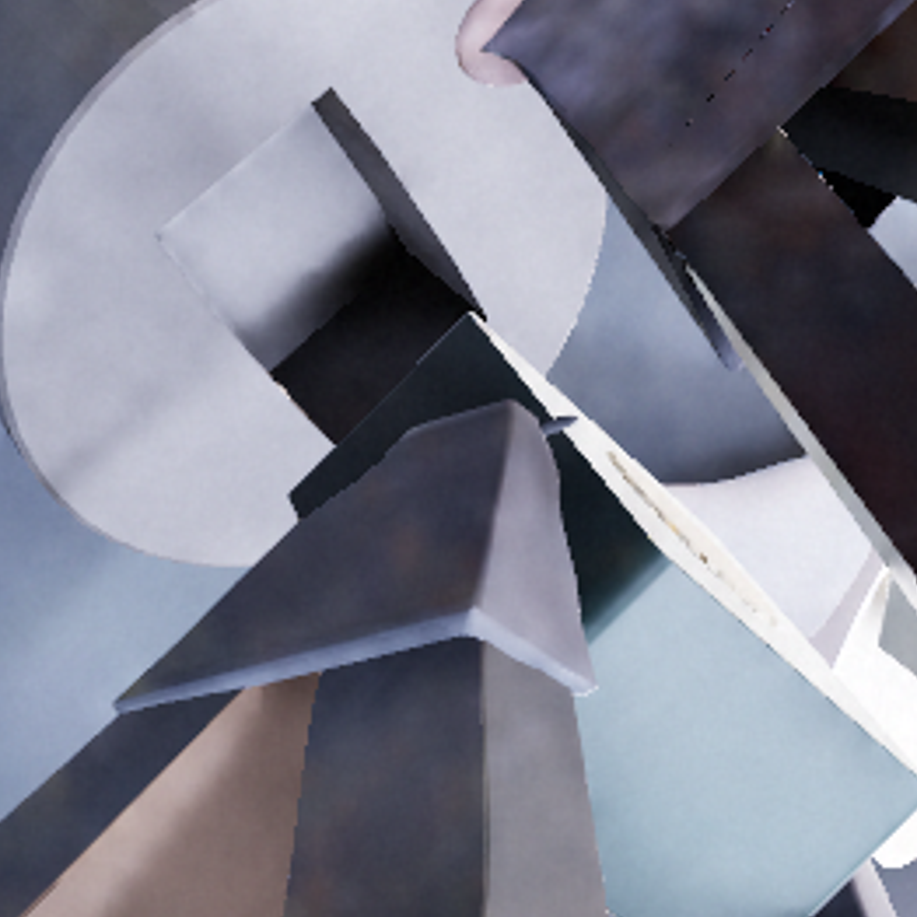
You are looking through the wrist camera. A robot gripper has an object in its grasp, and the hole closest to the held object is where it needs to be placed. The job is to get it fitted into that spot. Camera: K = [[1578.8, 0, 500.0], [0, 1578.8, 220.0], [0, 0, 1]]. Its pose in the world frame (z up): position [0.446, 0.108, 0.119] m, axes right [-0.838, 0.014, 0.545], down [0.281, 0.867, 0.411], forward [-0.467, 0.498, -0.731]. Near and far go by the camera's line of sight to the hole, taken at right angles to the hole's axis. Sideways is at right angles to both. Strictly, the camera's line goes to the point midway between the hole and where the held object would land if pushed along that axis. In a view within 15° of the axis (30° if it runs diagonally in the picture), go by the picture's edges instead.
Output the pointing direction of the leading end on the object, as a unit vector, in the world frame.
[-0.21, 0.11, -0.97]
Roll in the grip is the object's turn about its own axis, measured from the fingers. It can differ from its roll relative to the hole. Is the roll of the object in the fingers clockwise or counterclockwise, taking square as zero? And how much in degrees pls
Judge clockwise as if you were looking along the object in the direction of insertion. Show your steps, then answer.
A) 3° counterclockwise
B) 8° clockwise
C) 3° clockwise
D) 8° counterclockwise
Across its leading end, its midline runs from [427, 595] to [595, 425]
Square in the fingers, that would run from [417, 586] to [604, 434]
So it's rolled about 8° counterclockwise
=> D
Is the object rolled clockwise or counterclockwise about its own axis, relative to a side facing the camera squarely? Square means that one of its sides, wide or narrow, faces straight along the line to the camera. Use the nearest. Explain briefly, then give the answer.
Across its leading end, its midline runs from [427, 595] to [595, 425]
Square to the camera, that would run from [412, 580] to [609, 441]
So it's rolled about 13° counterclockwise
=> Counterclockwise
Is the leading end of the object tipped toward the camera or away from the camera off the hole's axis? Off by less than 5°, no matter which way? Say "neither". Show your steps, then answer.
Leading end at [511, 510]
30 mm back along its center line: [661, 730]
If it were straight, that would be at [735, 732]
The difference has a component of 46.0 px toward the camera
At about 7.24 px/mm, that's 46.0 / 7.24 = 6.4 mm
Its tail end leans asin(6.4 / 30) = 12° that way, so its leading end points away from the camera
=> Away
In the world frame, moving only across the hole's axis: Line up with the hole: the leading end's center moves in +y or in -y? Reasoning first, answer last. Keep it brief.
Move down in the image ≈ -4.2 mm, along [0.83, 0.56, 0.00]
Move away from the camera ≈ -1.3 mm, along [-0.56, 0.83, 0.00]
y: -4.2 × 0.56 + -1.3 × 0.83 = -3.4 mm
=> -y
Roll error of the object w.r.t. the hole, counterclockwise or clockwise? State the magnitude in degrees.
Counterclockwise, 10°
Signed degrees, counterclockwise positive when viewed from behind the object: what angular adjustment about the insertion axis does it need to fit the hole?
-10
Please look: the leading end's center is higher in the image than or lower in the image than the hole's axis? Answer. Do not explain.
Lower
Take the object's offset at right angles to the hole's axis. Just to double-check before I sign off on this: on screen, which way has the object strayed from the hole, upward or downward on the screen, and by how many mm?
Downward, 4.2 mm
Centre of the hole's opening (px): [336, 280]
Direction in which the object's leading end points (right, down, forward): [-0.35, -0.36, 0.86]
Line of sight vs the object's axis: 39°
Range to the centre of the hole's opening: 16.6 cm
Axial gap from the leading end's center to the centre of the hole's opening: 37.2 mm
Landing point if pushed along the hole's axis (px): [315, 316]
